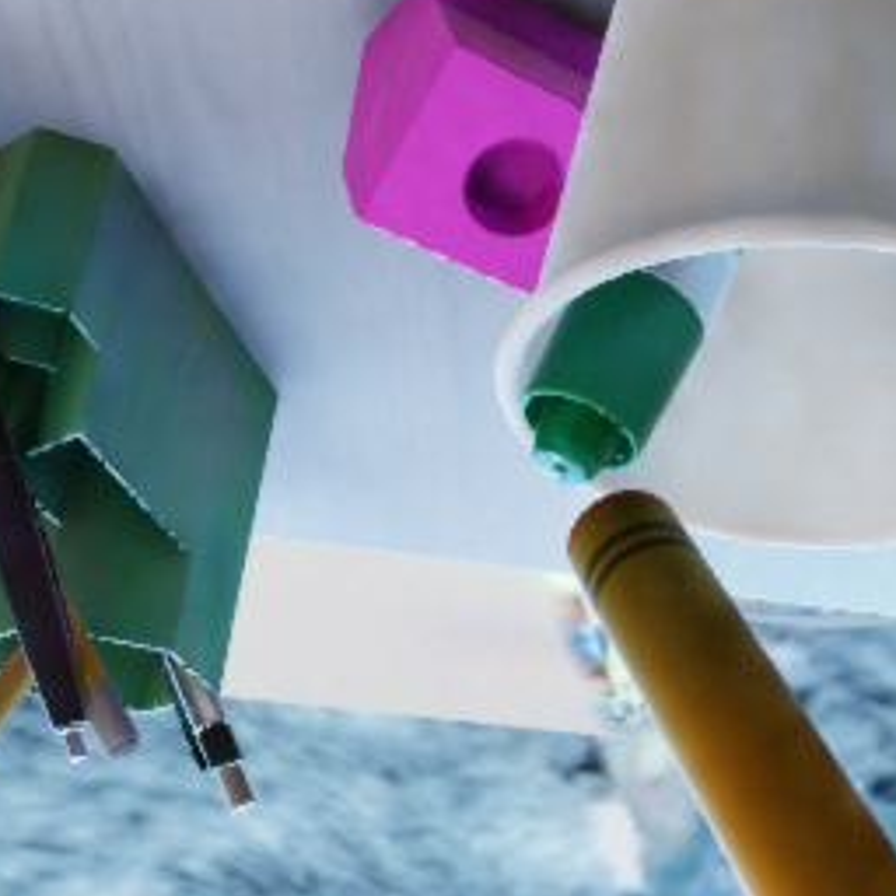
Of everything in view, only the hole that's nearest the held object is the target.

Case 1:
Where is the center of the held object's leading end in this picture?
(621, 537)
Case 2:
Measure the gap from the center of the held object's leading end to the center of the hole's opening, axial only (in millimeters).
101.8 mm
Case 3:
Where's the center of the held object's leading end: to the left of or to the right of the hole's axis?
Left
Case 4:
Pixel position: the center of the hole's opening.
(516, 188)
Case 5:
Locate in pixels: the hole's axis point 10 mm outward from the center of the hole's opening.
(527, 213)
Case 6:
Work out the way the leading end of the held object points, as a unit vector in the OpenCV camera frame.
[-0.37, -0.54, 0.76]
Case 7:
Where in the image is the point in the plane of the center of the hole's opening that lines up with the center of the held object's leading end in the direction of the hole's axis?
(480, 204)
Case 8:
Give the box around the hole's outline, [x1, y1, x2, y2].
[463, 138, 568, 236]
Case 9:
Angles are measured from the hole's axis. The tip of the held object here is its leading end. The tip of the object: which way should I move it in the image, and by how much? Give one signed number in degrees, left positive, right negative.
-5°
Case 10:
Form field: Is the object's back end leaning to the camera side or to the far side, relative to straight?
The back end leans 2° to the camera side.
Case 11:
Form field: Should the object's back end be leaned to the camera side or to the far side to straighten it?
The back end should be leaned 2° to the far side.
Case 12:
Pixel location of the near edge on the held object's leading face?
(601, 494)
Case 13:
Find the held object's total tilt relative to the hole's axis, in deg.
5 degrees
